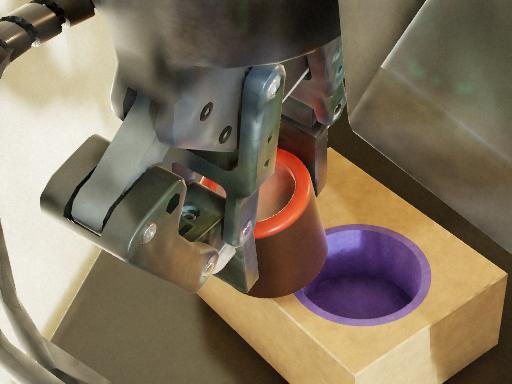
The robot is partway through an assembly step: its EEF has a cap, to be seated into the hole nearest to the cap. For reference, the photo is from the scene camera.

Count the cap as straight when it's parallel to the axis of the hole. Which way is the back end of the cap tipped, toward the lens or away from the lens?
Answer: Toward the lens

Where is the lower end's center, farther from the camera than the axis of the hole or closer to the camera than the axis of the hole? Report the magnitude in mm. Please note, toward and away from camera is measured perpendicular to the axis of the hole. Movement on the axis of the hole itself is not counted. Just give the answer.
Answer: 5.8 mm farther

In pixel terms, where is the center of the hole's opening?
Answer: (359, 272)

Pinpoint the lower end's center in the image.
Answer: (273, 252)

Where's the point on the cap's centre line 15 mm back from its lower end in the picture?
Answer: (265, 227)

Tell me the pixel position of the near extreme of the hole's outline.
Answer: (362, 319)

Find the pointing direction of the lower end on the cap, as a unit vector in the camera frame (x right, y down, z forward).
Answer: [0.20, 0.62, 0.76]

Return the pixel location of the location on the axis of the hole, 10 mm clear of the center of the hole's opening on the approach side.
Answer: (359, 251)

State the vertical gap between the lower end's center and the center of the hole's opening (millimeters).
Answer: 5.0

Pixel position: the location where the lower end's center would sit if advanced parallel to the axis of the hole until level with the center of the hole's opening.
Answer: (273, 262)

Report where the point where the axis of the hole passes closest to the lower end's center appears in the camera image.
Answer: (359, 262)
